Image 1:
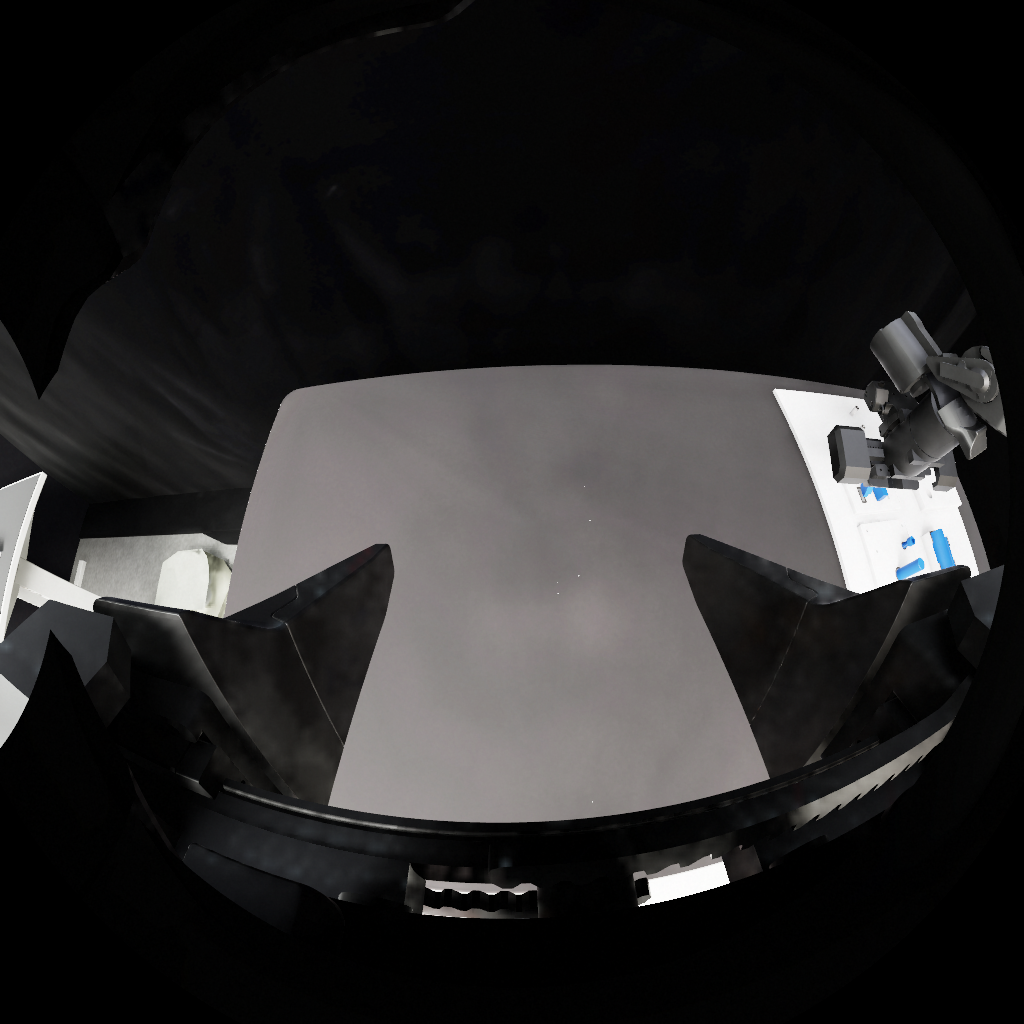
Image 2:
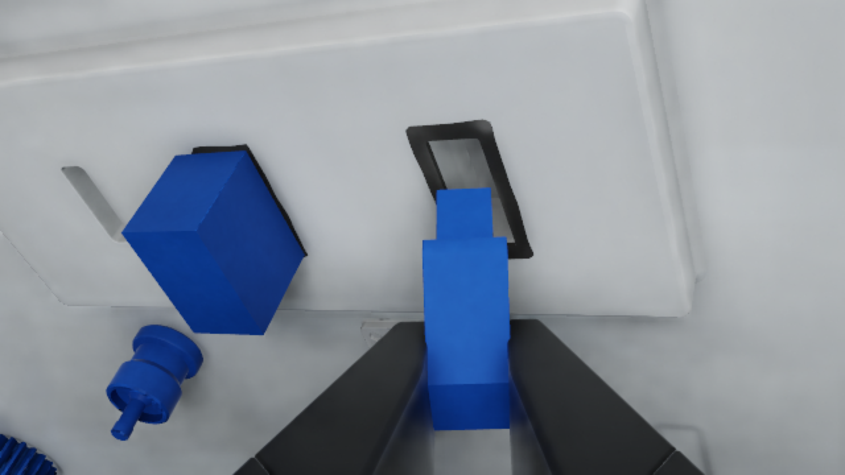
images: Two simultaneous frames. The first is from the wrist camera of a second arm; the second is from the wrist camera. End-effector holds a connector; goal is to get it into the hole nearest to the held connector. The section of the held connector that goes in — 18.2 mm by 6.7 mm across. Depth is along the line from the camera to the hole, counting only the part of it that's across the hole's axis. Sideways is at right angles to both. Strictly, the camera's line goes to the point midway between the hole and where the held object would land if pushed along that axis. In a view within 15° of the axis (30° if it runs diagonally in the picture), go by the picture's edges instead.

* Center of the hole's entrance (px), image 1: (861, 494)
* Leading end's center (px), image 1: (863, 491)
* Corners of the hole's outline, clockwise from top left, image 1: (857, 488), (860, 488), (865, 501), (862, 501)
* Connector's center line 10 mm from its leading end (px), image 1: (866, 487)
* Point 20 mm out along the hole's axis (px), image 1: (870, 487)
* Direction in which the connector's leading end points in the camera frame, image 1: [0.29, 0.49, 0.82]
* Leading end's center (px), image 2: (466, 238)
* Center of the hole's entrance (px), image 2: (472, 195)
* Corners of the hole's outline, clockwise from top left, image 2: (424, 140), (479, 137), (517, 246), (466, 247)
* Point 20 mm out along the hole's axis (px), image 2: (429, 310)
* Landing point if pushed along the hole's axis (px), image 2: (476, 210)
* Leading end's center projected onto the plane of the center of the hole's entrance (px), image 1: (861, 493)
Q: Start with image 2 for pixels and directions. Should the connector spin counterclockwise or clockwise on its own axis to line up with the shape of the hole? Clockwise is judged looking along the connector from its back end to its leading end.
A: Counterclockwise
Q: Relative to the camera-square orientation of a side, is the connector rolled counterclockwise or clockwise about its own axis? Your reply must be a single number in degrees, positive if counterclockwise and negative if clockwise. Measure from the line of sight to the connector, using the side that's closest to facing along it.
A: +1
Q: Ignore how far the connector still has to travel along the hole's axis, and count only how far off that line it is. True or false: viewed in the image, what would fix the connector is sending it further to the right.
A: False
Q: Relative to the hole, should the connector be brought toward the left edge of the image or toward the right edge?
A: It should be brought toward the left edge.
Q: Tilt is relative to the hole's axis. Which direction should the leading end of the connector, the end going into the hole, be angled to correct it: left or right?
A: right
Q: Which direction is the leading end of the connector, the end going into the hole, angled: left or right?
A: left
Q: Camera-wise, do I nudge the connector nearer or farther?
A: nearer
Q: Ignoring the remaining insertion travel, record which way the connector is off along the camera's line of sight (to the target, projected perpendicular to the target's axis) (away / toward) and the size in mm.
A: Away, 2.5 mm
